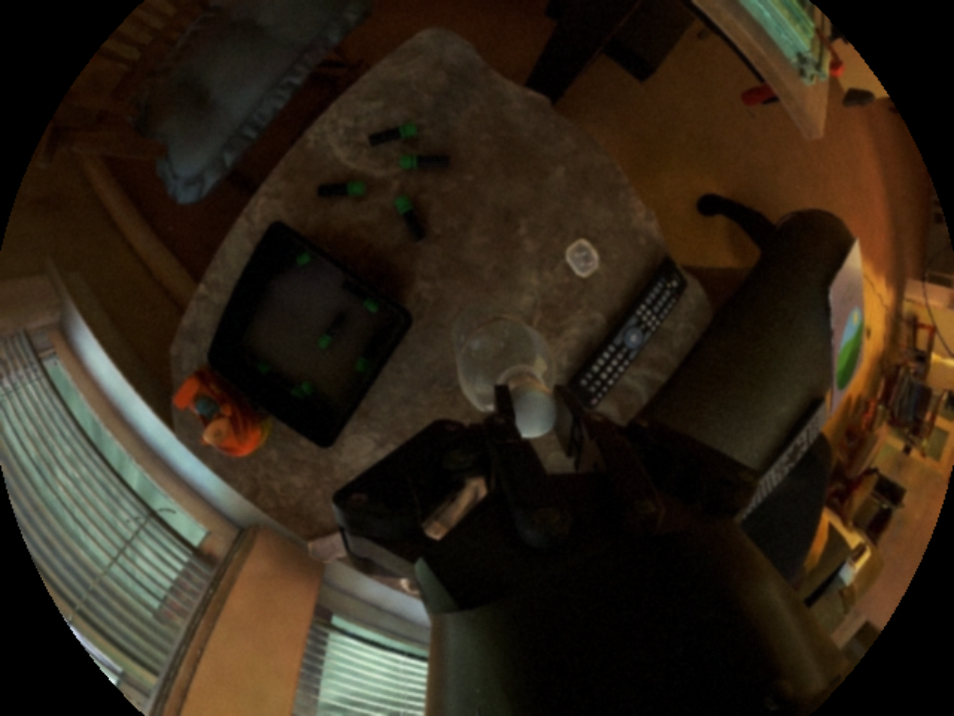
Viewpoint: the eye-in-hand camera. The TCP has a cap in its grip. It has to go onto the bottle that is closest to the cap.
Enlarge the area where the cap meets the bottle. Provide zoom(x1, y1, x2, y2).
zoom(450, 340, 600, 490)
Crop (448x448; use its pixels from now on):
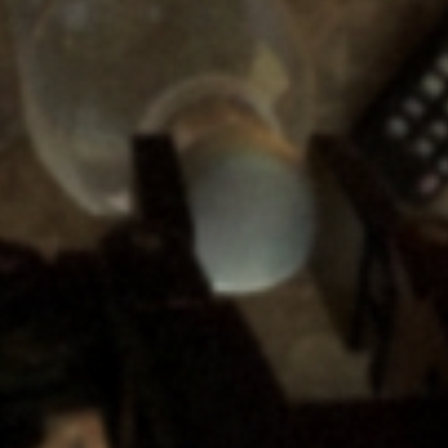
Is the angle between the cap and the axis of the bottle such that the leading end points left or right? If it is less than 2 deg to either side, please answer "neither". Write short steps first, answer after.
Leading end at (235, 200)
10 mm back along its center line: (245, 222)
If it were straight, that would be at (250, 223)
The difference has a component of 5.8 px left
At about 5.87 px/mm, that's 5.8 / 5.87 = 1.0 mm
Its tail end leans asin(1.0 / 10) = 6° that way, so its leading end points right
Answer: Right
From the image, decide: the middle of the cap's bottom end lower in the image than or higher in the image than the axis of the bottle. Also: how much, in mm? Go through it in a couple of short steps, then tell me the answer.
Leading end at (235, 200), bottle at (228, 175)
Gap along the axis ≈ 2.9 mm
Pushed straight on, it lands at (231, 193)
Its miss has a component of 18.5 px down in the image
Scale that way ≈ 5.35 px/mm
Offset = 18.5 / 5.35 = 3.5 mm
Answer: 3.5 mm lower
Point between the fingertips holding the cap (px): (234, 186)
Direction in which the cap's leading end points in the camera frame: [-0.01, -0.22, 0.98]
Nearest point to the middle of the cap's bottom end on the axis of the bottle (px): (232, 181)
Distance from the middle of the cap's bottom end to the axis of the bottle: 3.5 mm
